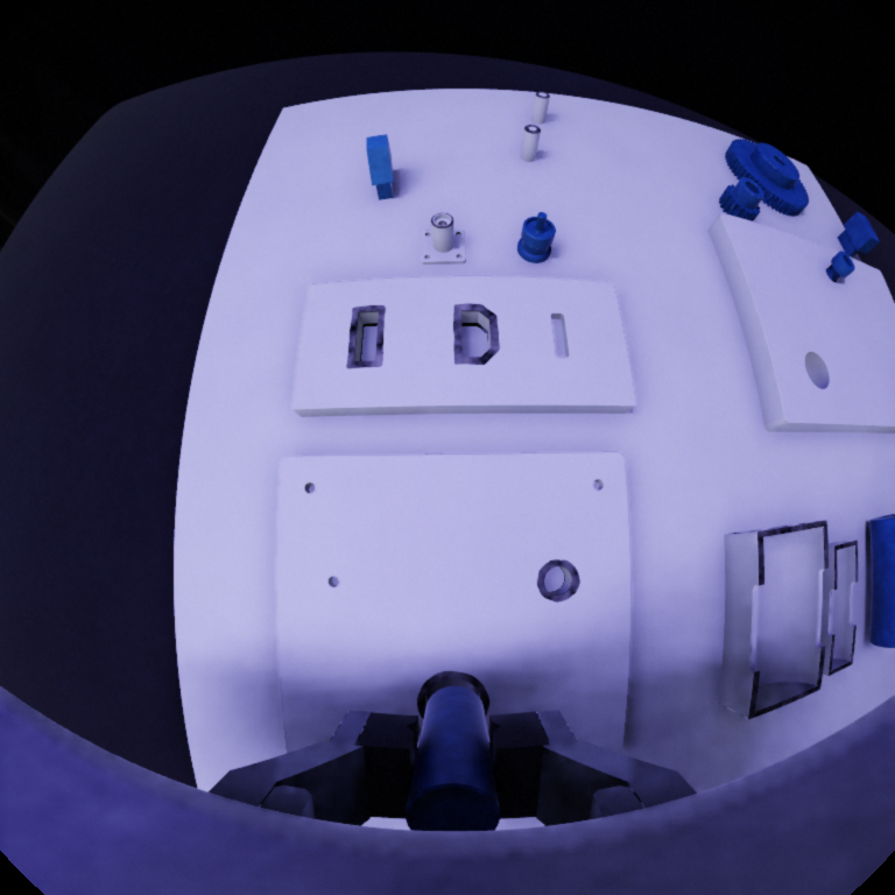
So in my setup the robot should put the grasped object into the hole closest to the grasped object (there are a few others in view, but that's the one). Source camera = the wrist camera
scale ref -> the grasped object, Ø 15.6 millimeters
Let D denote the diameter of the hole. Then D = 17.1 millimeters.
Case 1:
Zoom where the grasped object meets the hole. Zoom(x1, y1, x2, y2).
zoom(340, 620, 560, 840)
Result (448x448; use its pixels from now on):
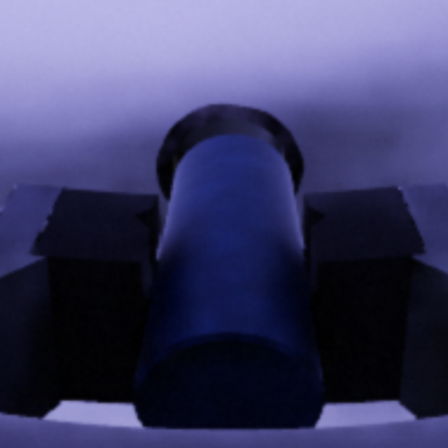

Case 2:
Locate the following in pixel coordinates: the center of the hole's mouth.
[230, 170]

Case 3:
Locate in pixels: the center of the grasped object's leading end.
[232, 184]

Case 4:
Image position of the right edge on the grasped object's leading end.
[291, 183]

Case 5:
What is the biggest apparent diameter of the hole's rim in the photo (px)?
115 px

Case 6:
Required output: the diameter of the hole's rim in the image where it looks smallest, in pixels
99 px

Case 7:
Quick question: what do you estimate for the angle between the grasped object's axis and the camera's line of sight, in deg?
24°

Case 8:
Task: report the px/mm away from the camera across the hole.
5.8

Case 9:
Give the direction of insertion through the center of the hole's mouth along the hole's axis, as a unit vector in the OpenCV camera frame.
[0.02, 0.22, 0.97]

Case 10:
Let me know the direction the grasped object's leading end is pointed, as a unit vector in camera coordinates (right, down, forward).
[0.02, 0.21, 0.98]

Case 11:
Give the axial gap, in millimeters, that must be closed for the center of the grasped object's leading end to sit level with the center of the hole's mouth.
13.4 mm

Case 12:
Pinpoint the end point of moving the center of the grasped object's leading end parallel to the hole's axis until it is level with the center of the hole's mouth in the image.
[232, 150]

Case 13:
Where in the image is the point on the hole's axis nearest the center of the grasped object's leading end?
[229, 206]

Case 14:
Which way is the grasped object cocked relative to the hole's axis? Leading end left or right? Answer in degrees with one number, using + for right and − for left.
0

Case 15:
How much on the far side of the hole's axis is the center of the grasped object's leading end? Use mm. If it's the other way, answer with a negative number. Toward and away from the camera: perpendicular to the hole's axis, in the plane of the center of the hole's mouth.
-3.4

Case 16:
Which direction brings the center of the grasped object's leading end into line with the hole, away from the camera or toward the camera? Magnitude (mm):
Away, 3.4 mm

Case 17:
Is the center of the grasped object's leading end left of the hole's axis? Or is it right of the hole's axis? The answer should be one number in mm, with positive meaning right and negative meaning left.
0.4
